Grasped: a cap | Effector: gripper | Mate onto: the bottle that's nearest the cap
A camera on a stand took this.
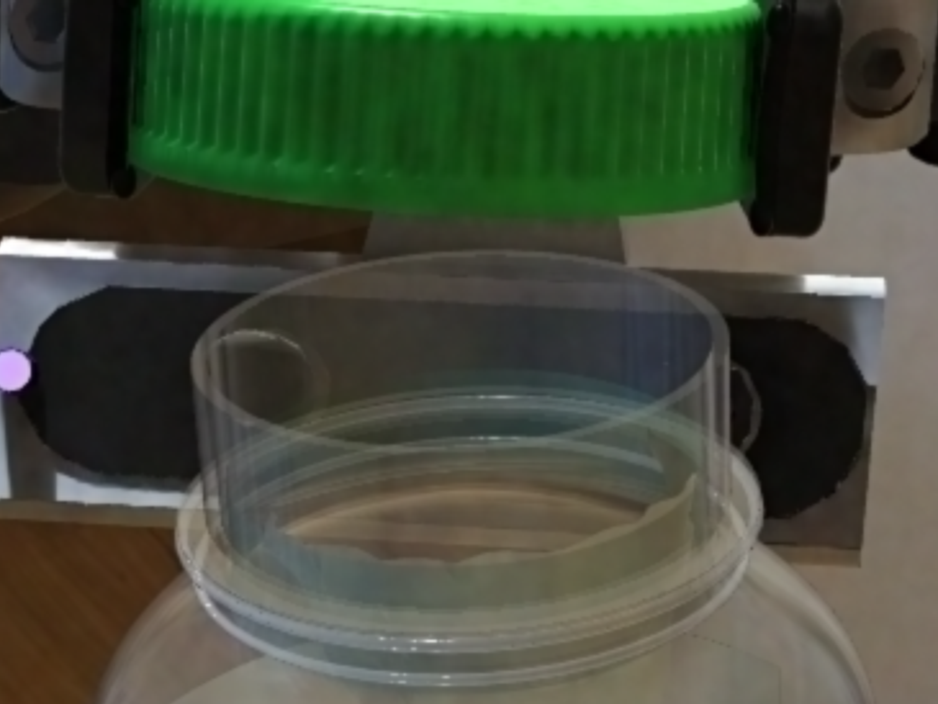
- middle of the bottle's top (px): (458, 341)
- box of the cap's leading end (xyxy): [122, 122, 759, 218]
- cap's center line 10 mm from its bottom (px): (447, 58)
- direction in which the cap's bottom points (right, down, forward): [-0.05, 0.96, 0.28]
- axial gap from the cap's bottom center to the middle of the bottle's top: 14 mm
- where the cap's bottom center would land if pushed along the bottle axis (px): (448, 305)
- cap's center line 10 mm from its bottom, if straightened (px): (436, 62)
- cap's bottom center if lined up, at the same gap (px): (452, 199)
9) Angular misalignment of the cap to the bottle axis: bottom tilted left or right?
left
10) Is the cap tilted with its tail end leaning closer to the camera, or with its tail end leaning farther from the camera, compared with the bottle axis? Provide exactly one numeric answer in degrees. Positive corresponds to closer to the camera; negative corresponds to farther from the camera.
-11
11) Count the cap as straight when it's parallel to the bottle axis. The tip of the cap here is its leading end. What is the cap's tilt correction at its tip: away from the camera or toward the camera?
The tip needs 11° away from the camera.
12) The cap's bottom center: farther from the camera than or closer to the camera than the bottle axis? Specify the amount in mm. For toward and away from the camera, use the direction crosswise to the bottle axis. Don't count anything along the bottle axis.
farther, 9 mm
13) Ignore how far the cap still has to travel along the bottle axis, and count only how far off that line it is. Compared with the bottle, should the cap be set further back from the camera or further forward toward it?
Further forward
